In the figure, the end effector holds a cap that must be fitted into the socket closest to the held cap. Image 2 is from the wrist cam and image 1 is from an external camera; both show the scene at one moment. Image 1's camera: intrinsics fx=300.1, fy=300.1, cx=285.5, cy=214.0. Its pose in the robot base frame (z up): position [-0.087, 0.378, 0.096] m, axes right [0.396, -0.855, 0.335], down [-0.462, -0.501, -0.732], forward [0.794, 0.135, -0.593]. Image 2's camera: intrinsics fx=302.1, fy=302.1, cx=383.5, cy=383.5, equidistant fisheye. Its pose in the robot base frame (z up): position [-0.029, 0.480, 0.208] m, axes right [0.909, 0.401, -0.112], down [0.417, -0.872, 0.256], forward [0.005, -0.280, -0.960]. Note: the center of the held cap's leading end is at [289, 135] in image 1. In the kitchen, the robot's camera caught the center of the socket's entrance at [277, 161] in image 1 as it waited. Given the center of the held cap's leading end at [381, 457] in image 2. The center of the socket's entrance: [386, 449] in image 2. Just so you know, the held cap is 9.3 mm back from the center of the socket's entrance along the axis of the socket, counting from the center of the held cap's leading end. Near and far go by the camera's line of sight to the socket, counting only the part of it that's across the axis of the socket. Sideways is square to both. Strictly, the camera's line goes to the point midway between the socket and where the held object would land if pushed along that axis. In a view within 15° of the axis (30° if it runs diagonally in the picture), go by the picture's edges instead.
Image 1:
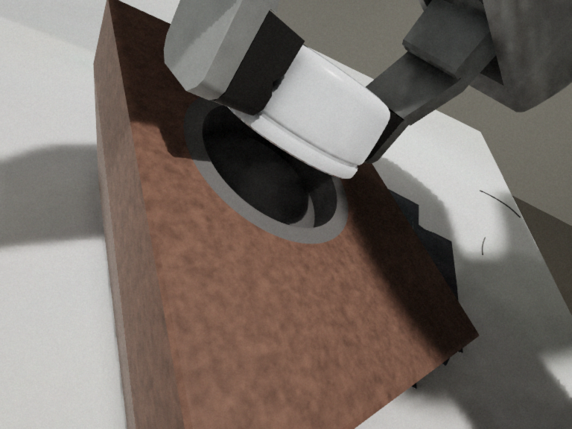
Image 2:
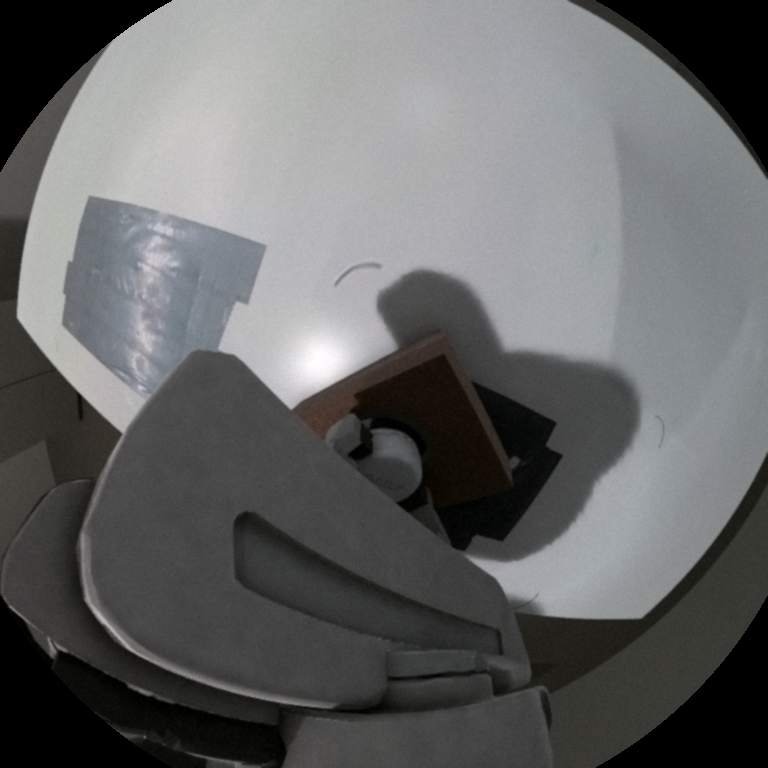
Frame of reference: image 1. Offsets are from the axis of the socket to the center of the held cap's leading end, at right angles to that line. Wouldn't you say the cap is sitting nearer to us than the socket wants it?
Yes
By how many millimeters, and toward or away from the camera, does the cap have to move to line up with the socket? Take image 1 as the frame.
1.2 mm away from the camera.
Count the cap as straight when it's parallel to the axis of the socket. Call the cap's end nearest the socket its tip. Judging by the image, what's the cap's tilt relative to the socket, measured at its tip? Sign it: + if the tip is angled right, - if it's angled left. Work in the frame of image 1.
8°
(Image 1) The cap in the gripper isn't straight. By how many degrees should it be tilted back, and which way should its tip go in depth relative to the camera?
16°, tip away from the camera
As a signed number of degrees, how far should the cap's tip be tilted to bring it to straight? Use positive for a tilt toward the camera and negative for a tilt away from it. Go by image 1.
-16°
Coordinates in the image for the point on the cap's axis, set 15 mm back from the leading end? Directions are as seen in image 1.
[320, 83]
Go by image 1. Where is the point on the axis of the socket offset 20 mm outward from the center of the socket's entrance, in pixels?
[321, 108]
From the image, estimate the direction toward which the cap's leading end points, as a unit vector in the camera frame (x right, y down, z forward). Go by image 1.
[-0.52, 0.77, 0.38]
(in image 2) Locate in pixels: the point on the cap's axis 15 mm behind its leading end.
[384, 476]
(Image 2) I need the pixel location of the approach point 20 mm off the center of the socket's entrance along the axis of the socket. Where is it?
[378, 474]
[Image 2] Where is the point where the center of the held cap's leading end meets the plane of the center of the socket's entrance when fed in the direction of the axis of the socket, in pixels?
[385, 446]
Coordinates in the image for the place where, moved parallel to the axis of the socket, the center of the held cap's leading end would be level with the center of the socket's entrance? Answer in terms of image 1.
[270, 158]
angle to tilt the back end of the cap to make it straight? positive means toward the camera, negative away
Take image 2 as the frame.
-8°
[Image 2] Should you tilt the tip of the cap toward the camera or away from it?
toward
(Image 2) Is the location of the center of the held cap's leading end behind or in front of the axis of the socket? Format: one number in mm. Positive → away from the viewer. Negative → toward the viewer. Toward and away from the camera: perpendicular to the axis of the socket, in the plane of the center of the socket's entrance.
-1.9
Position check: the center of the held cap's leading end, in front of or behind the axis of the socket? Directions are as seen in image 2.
In front
